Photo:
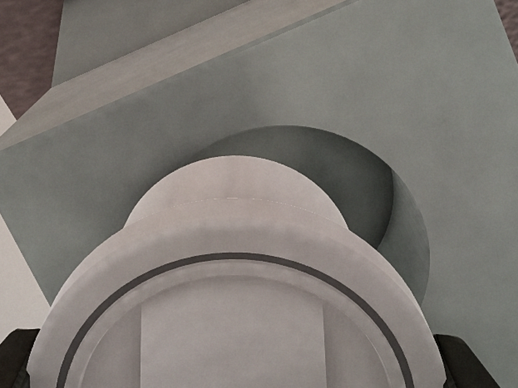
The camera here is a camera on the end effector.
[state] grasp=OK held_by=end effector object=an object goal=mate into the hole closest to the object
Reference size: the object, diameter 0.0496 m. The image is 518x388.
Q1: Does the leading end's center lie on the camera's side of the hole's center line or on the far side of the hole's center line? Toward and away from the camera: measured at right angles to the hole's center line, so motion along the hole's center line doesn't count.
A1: Camera's side
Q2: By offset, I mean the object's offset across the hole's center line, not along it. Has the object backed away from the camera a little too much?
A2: No
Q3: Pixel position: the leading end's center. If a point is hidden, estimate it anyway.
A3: (235, 268)
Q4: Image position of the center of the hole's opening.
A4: (283, 265)
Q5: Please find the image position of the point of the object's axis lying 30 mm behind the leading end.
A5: (235, 377)
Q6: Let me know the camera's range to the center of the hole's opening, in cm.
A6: 14.9 cm
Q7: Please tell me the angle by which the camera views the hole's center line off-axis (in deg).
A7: 26 degrees
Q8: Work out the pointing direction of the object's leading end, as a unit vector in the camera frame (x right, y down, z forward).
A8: [0.01, -0.21, 0.98]
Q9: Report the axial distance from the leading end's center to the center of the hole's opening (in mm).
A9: 16.9 mm
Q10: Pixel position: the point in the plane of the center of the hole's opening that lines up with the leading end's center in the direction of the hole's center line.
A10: (236, 226)
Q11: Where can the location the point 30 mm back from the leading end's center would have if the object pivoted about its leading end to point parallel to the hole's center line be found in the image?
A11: (233, 378)
